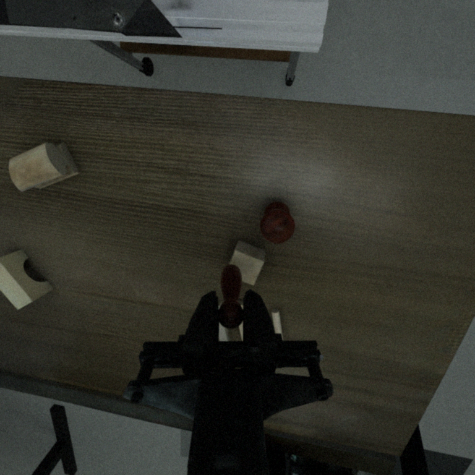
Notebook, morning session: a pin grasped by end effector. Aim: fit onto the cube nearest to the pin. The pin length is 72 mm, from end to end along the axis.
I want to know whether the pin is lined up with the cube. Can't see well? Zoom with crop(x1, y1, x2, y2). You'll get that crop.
crop(180, 210, 290, 320)
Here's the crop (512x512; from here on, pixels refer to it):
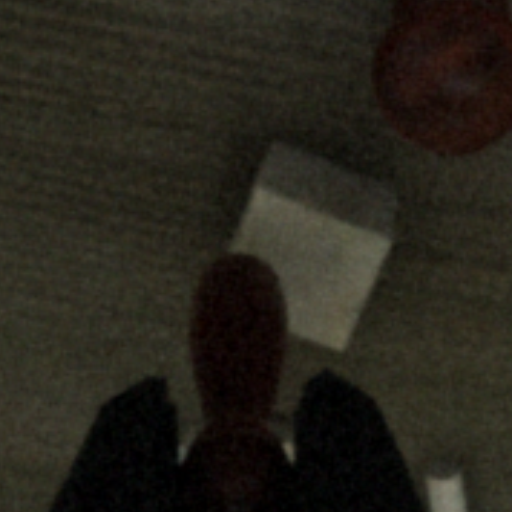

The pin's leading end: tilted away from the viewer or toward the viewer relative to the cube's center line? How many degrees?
2.5° away

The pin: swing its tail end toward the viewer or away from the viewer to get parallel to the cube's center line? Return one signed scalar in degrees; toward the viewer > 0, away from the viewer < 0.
-2.5

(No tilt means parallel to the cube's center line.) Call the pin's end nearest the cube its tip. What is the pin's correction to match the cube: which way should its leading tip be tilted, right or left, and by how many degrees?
Right, 8.8 degrees

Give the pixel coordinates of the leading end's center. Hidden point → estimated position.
(239, 289)

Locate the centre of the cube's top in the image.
(300, 272)

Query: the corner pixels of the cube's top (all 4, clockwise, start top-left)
(256, 186), (393, 241), (342, 355), (210, 302)

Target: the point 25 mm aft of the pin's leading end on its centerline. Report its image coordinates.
(238, 354)

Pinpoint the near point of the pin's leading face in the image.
(250, 252)

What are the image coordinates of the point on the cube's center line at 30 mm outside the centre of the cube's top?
(281, 346)

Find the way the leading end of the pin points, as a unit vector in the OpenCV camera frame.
[-0.02, -0.33, 0.94]

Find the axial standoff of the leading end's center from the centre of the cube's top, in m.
0.0094

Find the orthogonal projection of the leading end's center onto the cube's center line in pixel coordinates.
(294, 293)

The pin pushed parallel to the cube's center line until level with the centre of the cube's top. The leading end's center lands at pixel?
(246, 269)

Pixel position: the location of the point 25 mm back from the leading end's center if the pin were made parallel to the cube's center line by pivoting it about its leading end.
(216, 353)
